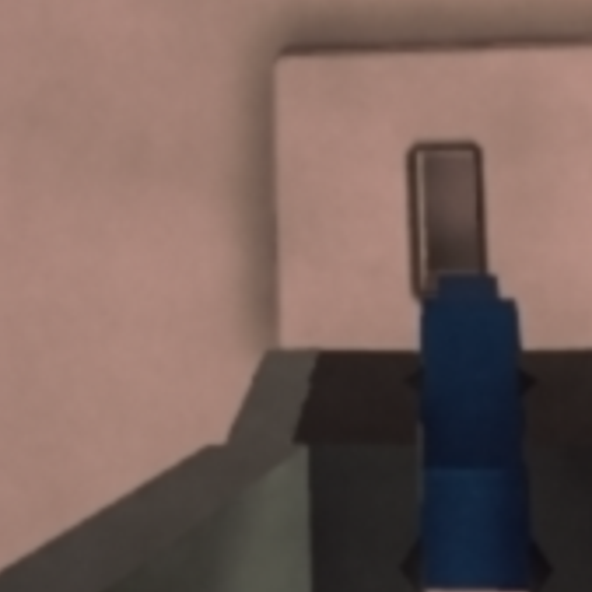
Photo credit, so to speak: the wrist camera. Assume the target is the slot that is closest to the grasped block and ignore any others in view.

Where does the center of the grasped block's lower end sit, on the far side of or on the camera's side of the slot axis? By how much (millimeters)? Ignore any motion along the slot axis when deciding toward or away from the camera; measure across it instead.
far side, 5.3 mm
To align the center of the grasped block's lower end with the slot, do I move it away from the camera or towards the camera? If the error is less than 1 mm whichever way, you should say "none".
towards
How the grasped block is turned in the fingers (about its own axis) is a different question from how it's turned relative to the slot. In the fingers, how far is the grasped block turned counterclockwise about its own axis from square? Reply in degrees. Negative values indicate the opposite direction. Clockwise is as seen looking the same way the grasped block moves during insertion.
1
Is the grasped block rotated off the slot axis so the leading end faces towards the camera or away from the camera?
towards
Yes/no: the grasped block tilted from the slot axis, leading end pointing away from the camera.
no
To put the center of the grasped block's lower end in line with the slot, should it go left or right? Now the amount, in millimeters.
left, 3.8 mm
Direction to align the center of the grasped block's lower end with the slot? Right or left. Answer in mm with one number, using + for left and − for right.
3.8
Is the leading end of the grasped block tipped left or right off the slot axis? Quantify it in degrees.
left, 2°
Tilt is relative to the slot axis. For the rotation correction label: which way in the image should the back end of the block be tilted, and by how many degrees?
Left, 2°
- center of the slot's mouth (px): (448, 222)
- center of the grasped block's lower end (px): (471, 356)
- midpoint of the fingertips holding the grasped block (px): (471, 418)
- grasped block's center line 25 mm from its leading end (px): (478, 520)
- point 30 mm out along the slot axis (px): (439, 301)
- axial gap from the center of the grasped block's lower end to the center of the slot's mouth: 30.2 mm
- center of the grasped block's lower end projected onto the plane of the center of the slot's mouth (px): (472, 263)
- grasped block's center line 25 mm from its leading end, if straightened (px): (469, 494)
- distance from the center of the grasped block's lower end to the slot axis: 6.5 mm
